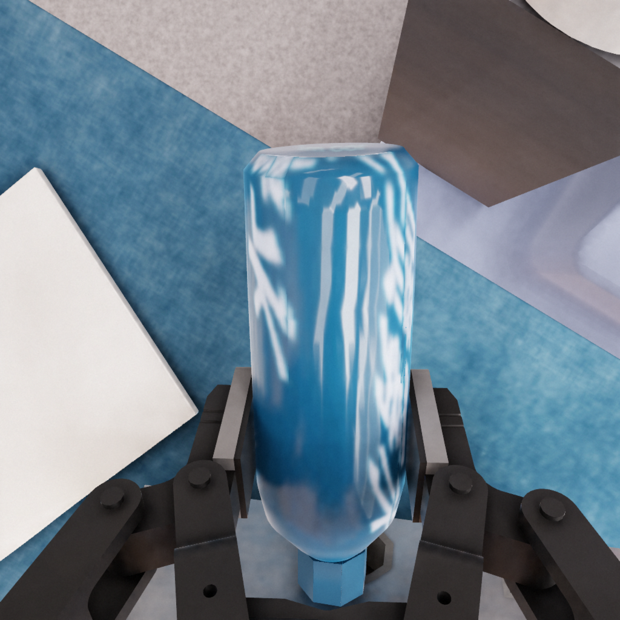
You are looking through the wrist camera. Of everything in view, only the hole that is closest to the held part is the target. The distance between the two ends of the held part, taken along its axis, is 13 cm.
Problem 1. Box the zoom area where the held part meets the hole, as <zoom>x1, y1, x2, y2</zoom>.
<zoom>150, 280, 490, 620</zoom>
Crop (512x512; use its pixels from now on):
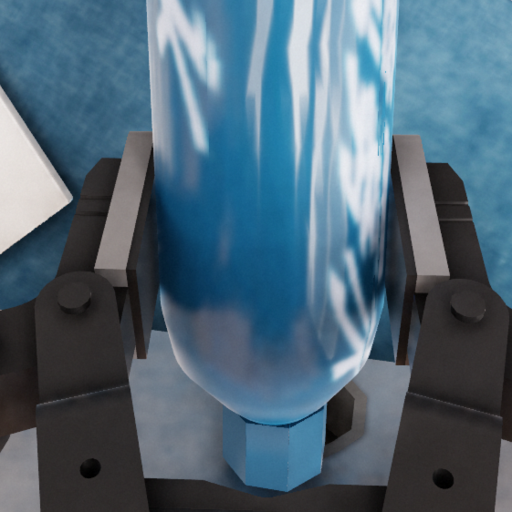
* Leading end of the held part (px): (274, 449)
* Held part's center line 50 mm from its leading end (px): (274, 242)
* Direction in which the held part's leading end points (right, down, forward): [0.01, 0.94, 0.35]
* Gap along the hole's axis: 3 mm
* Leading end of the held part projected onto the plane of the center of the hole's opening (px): (274, 462)
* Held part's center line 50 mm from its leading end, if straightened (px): (276, 250)
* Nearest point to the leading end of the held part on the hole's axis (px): (304, 394)

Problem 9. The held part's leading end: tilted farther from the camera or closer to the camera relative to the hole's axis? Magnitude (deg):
Closer, 2.8°

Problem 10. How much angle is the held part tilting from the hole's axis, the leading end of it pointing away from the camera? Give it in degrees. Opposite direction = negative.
-2.8

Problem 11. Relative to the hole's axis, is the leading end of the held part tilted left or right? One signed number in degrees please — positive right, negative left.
0.5

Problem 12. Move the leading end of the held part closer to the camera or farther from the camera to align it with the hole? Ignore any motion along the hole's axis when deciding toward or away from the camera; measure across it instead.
Farther

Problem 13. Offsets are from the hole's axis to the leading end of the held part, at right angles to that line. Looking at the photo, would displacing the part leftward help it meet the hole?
No

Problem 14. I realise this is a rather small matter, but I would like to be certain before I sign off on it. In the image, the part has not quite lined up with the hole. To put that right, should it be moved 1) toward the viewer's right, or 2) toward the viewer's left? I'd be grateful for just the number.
1
